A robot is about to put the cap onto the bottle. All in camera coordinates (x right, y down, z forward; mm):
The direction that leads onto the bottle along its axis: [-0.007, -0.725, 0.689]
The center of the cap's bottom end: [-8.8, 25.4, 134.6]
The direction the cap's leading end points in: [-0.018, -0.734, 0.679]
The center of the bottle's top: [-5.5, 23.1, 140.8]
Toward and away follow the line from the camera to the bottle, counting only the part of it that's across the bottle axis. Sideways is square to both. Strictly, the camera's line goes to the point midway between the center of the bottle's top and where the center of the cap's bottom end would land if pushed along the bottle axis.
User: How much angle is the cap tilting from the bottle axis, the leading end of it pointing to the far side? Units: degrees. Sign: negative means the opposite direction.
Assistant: -1

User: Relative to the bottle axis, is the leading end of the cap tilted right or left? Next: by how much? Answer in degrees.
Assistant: left, 1°

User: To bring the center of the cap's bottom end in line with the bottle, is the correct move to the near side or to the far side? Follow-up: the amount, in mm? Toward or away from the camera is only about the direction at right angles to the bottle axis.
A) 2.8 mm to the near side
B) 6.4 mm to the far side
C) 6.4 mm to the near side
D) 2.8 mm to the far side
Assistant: D

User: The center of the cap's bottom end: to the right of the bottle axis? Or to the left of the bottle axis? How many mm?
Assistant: left, 3.5 mm
